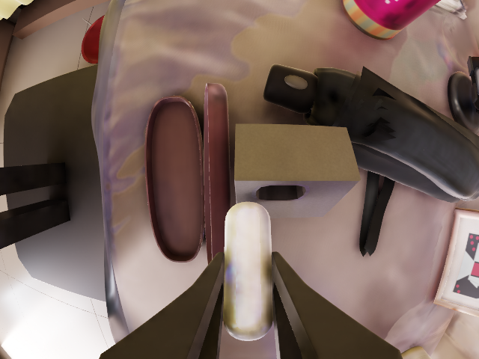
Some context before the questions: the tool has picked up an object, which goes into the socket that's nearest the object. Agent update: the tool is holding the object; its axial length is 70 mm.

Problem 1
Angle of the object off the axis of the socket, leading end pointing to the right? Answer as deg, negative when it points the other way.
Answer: -1
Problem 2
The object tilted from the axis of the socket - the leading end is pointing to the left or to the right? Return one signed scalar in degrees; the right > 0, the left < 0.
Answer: -1
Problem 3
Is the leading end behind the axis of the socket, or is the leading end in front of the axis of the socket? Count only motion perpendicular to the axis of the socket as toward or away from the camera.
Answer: behind
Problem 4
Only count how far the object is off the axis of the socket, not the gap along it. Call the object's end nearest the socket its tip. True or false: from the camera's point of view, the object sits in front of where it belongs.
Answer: False
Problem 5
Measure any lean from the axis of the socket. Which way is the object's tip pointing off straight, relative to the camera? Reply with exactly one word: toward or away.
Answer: away
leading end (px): (247, 203)
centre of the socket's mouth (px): (280, 193)
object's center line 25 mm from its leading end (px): (247, 250)
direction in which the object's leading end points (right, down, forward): [0.00, -0.88, 0.47]
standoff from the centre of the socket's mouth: 2.9 mm
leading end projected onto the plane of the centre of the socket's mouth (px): (247, 198)
